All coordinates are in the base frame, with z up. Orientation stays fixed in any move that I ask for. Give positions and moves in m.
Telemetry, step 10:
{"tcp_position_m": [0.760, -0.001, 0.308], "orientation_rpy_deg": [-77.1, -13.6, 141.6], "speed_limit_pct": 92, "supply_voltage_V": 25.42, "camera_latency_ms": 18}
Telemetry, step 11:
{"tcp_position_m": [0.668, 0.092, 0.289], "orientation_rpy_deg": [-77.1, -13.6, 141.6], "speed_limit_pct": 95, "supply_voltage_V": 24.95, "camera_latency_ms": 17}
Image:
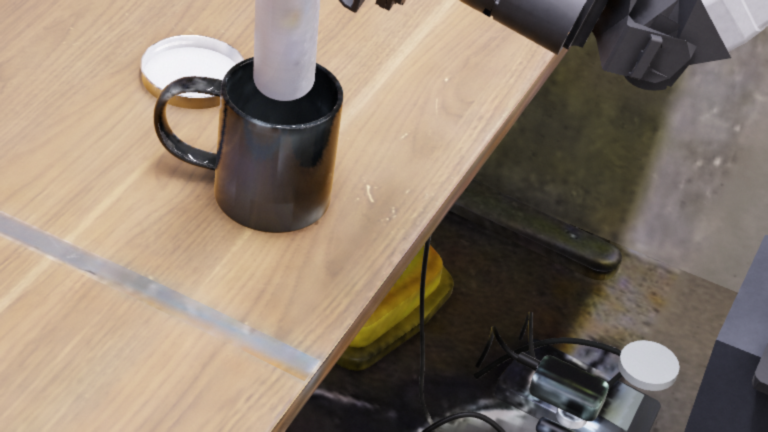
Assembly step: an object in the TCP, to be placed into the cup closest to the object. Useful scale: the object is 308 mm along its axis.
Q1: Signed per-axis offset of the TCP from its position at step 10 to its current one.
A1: [-0.092, 0.093, -0.019]
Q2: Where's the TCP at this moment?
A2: [0.668, 0.092, 0.289]
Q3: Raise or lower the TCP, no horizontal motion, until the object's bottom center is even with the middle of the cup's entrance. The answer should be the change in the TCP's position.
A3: [0.000, 0.000, -0.011]
